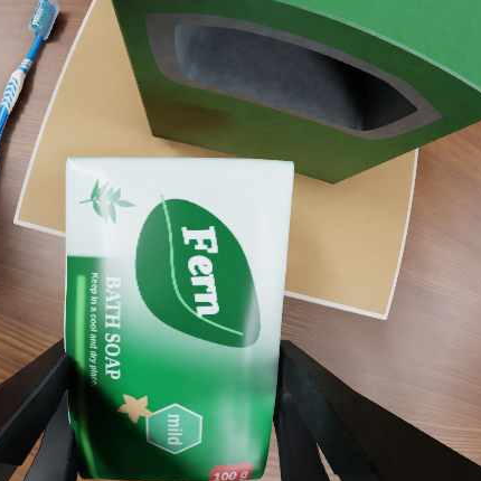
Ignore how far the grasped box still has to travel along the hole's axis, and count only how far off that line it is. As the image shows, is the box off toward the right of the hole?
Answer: No
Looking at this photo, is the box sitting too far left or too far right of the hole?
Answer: It's sitting too far left.
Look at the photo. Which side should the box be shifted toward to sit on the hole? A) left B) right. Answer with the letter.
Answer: B
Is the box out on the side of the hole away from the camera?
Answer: Yes
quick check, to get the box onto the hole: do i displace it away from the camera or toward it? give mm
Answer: toward the camera, 17.0 mm
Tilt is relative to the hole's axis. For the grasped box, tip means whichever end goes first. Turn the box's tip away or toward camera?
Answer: away
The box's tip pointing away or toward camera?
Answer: toward
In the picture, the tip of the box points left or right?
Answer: left
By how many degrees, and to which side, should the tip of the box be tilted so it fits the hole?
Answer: 13° to the right
